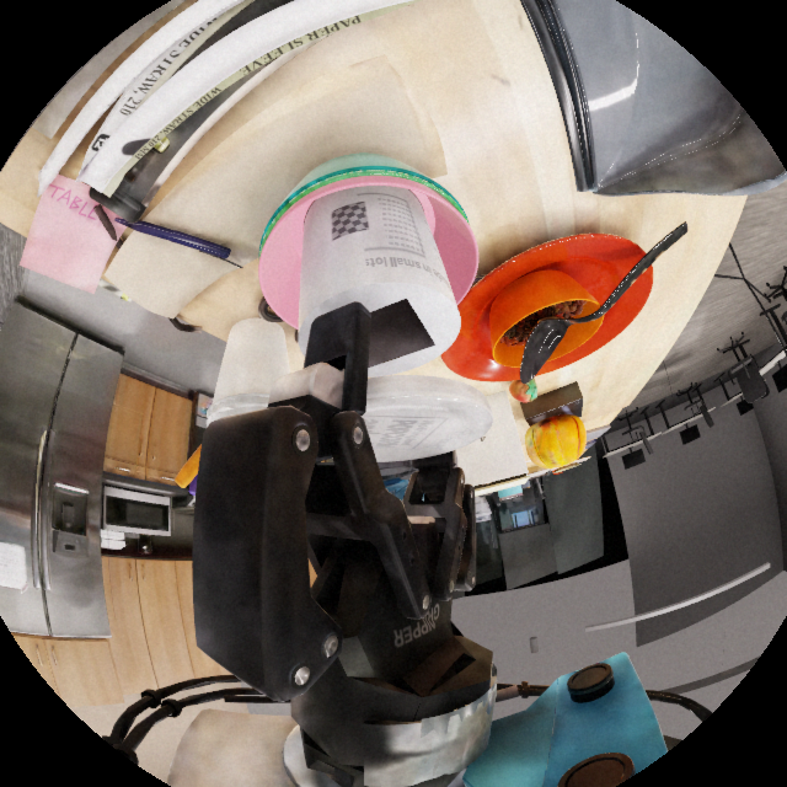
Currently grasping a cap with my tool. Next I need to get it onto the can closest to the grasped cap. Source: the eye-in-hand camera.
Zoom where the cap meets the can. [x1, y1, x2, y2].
[270, 260, 550, 540]
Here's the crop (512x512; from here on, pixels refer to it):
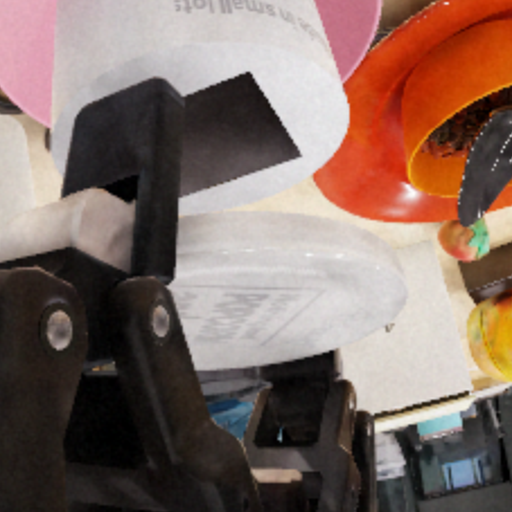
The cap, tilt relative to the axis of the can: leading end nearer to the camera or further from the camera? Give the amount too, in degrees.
2° further
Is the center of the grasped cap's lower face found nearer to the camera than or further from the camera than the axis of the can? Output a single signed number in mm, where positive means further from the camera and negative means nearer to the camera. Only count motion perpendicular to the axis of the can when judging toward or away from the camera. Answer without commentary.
1.2
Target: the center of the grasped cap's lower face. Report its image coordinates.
(224, 295)
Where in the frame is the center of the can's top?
(202, 147)
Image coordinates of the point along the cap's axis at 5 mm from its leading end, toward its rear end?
(226, 317)
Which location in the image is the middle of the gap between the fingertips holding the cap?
(234, 157)
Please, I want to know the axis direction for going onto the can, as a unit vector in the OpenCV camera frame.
[-0.16, -0.90, 0.40]
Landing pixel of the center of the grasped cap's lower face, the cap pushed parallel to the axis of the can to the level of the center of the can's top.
(200, 150)
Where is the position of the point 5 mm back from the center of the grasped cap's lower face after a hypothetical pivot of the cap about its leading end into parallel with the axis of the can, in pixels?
(228, 317)
